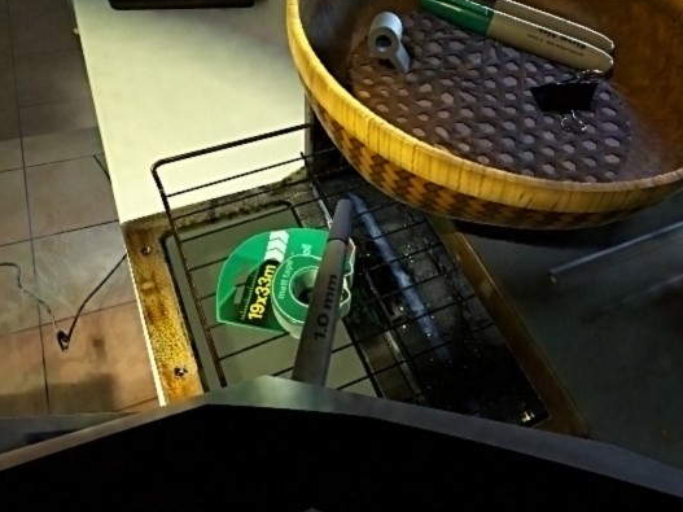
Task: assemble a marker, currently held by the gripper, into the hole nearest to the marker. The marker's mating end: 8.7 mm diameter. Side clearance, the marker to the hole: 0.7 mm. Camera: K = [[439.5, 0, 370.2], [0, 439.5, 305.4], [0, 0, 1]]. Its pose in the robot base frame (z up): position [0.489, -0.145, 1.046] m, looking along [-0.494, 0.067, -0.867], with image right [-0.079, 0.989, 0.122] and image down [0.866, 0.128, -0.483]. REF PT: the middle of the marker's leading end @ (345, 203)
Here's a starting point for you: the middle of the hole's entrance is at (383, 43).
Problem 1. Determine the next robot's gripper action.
It's lined up and straight, so guide it straight in.
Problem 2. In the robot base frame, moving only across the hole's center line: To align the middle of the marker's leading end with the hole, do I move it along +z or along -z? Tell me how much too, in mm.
+z, 0.4 mm
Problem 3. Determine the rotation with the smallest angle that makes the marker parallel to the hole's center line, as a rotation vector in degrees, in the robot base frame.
[0, 1, -1]
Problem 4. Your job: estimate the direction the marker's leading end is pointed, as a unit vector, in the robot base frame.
[-1.00, 0.05, -0.01]
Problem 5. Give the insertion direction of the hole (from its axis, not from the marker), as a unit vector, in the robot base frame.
[-1.00, 0.07, 0.00]
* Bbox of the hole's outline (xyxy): [375, 34, 391, 51]
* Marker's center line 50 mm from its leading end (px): (326, 295)
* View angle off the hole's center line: 30°
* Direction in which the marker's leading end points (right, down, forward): [0.12, -0.85, 0.50]
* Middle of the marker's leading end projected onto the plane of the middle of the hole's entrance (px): (383, 44)
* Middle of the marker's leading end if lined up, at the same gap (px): (344, 203)
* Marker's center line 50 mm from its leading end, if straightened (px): (323, 295)
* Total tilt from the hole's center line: 2°
